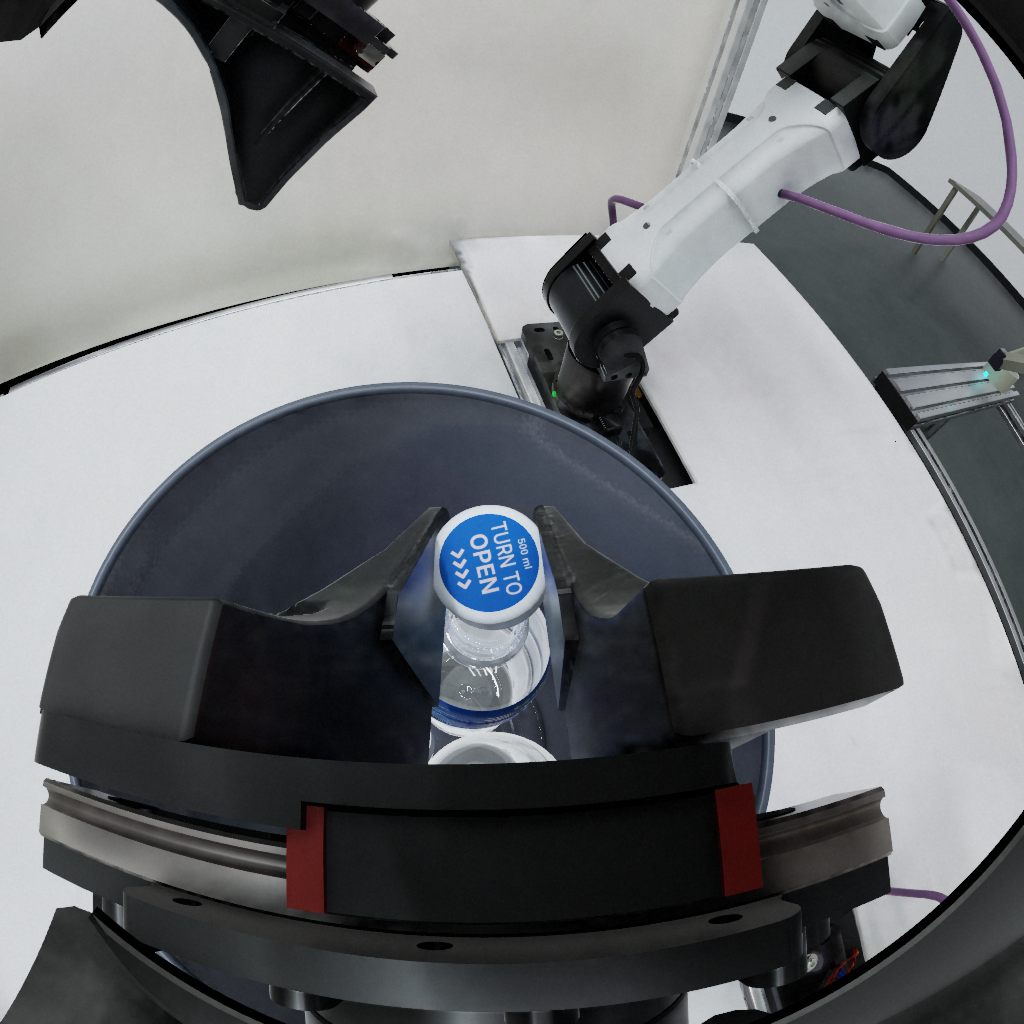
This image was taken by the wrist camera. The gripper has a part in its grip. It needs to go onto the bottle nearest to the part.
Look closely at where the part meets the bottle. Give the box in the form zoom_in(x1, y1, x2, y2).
zoom_in(390, 480, 610, 700)
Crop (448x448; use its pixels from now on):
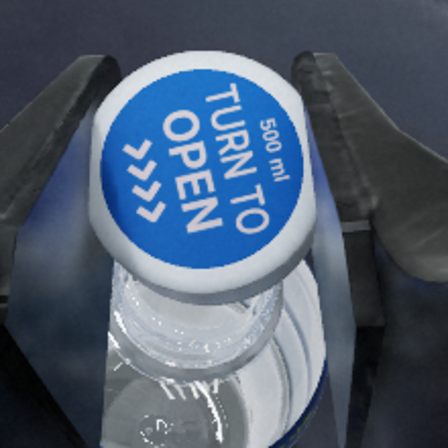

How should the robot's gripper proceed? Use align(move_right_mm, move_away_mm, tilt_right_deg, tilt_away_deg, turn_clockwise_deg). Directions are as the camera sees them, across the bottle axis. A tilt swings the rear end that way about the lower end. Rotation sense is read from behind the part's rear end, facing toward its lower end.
align(0.8, -2.2, 6, 13, 0)
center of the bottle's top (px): (199, 260)
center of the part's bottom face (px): (210, 190)
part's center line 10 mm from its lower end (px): (205, 177)
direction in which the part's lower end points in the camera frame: [0.03, 0.29, 0.96]
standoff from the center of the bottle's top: 2.4 cm
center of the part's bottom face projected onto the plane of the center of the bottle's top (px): (197, 246)
